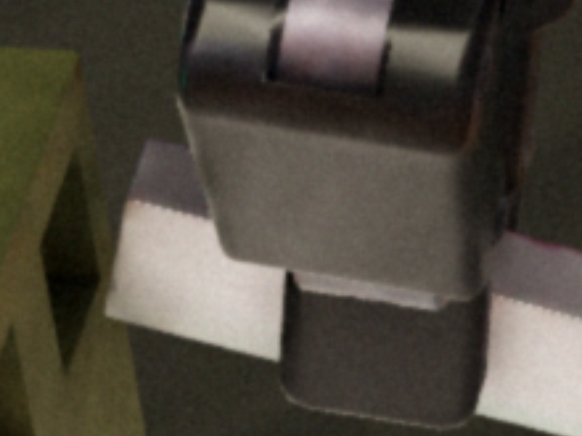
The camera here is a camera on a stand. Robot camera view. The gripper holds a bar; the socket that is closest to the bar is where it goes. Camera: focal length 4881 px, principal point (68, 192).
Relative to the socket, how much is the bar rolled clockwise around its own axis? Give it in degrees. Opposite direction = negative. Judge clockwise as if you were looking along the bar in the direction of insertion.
9

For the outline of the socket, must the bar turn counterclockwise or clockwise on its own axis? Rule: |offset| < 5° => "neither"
Counterclockwise

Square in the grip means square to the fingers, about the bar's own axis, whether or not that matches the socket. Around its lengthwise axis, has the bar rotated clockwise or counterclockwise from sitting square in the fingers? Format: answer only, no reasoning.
Clockwise

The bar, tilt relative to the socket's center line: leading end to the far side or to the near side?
Near side

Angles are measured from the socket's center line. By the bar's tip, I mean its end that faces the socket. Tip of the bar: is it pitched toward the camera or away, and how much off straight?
Toward, 11°

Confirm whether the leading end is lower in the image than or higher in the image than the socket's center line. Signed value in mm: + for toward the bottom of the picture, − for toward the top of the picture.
-4.4

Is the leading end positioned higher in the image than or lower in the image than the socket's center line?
Higher

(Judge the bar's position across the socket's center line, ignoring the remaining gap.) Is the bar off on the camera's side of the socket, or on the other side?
the other side

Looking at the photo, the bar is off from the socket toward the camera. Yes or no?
No

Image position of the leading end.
(123, 226)

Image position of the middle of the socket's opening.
(70, 262)

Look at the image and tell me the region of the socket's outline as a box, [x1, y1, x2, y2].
[39, 142, 100, 381]

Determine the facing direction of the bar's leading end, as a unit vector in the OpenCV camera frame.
[-0.96, -0.25, 0.08]

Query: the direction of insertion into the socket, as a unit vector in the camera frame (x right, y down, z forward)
[-0.96, -0.06, 0.27]

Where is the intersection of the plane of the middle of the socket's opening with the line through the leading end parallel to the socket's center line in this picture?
(78, 223)

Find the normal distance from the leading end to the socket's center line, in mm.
5.0 mm
